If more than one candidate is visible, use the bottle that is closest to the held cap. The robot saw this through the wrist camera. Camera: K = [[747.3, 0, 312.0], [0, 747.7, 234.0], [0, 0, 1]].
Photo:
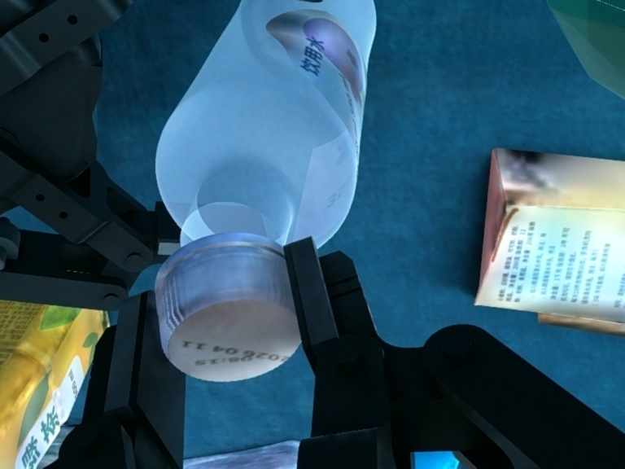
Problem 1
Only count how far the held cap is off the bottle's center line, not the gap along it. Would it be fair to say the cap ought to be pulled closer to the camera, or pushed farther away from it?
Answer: pulled
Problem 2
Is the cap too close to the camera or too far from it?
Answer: Too far
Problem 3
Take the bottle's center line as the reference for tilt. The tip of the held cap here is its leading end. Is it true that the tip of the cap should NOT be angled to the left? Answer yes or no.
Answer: yes
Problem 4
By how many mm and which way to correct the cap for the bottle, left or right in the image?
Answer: 1.8 mm left
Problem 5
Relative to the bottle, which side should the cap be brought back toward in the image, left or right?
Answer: Left
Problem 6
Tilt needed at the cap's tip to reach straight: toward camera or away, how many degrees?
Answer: Away, 7°
